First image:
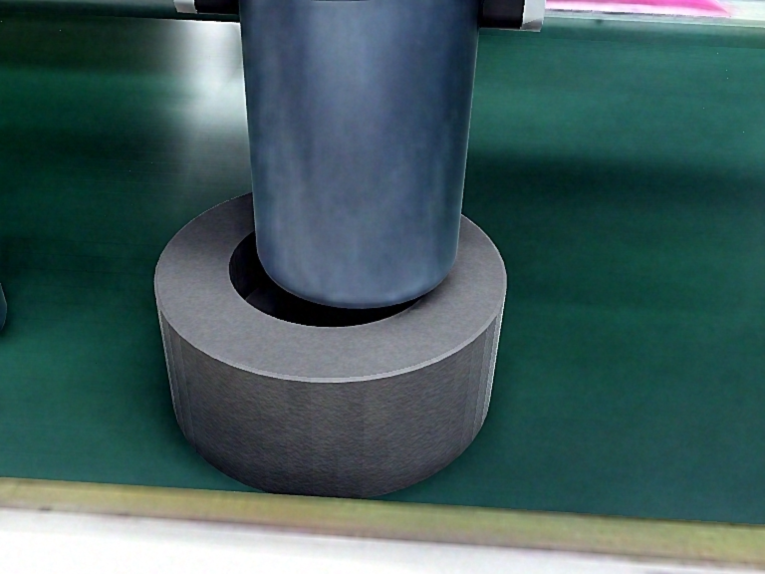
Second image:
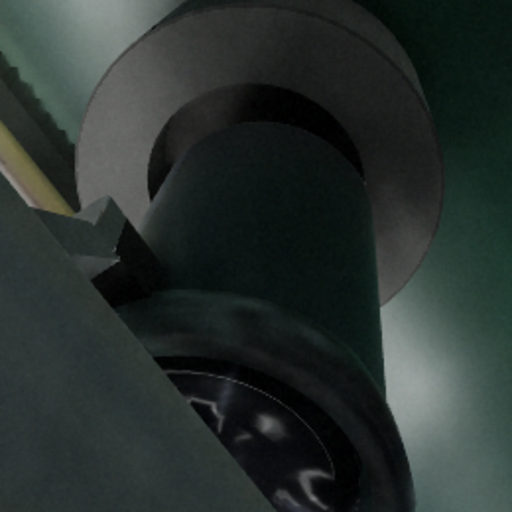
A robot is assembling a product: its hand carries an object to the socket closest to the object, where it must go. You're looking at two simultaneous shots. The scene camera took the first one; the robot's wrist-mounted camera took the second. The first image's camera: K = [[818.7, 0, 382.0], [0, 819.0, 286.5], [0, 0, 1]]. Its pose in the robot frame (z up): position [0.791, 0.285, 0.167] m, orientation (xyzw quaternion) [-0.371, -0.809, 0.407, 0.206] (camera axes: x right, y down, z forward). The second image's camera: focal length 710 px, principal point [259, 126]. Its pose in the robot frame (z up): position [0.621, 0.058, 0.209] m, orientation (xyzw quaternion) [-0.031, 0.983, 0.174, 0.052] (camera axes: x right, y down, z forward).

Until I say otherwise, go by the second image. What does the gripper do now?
Shift the object 5 mm left and 6 mm toward the camera. Then slide it straight in.
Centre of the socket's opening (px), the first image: [332, 263]
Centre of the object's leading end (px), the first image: [357, 253]
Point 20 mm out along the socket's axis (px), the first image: [332, 206]
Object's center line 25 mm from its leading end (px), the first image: [358, 179]
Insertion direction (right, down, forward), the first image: [-0.03, 0.81, 0.58]
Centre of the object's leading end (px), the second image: [266, 217]
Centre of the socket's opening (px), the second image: [254, 188]
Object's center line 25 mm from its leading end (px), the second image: [255, 263]
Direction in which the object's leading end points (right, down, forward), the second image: [0.12, -0.34, 0.93]
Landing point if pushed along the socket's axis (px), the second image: [267, 210]
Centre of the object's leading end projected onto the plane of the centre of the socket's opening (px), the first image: [357, 265]
